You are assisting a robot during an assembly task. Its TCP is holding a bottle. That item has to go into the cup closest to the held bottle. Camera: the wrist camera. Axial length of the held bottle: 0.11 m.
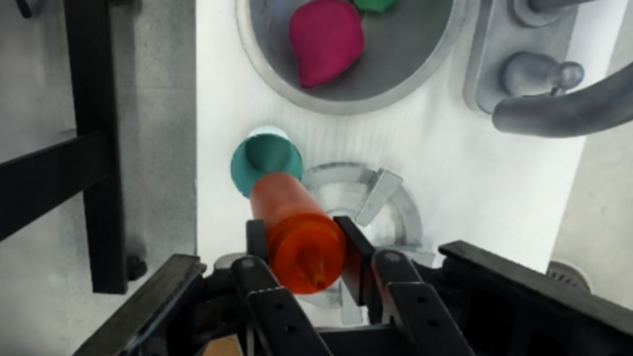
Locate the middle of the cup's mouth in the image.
(266, 169)
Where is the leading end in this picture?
(277, 198)
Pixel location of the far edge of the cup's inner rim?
(266, 202)
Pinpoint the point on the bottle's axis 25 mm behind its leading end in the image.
(283, 210)
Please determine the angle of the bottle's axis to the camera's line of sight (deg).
17.3
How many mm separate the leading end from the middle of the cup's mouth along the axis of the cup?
Unclear when looking along the axis: probably 1 to 27 mm. A side view would settle it.
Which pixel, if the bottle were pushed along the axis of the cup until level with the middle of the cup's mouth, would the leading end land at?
(276, 189)
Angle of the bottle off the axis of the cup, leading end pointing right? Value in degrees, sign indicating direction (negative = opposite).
-6.8
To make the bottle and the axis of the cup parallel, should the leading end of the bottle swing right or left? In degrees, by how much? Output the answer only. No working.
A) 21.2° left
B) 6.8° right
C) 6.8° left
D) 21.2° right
B
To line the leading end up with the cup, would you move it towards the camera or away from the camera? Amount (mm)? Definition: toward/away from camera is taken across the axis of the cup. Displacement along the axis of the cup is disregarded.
13 mm towards
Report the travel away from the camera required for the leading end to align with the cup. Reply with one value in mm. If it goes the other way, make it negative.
-13
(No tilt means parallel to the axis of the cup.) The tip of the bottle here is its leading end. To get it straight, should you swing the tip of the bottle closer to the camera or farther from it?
closer
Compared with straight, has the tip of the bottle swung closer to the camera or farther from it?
farther
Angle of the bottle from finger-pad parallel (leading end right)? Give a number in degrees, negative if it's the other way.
-0.9
